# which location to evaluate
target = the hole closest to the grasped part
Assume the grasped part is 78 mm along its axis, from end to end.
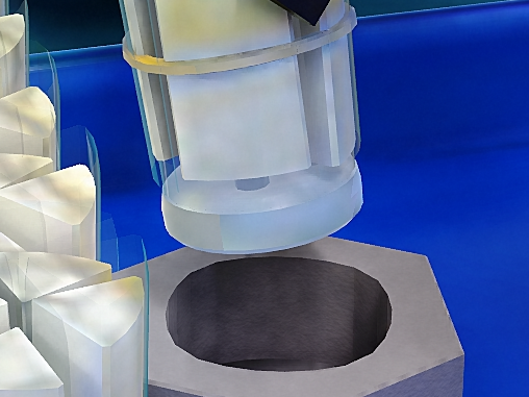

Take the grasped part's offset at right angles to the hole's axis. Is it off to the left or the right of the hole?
left

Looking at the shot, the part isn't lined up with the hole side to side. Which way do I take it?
Right

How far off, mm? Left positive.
2.6 mm

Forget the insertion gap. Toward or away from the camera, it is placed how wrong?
Too far away from the camera

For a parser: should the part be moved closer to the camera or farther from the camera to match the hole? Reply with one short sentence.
It should be moved closer to the camera.

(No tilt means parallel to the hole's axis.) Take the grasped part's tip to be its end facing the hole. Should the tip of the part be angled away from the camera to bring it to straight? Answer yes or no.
yes

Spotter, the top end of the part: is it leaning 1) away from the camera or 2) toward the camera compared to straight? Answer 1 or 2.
1

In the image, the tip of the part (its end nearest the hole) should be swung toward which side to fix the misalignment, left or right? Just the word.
left

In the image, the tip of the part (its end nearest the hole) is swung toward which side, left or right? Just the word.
right
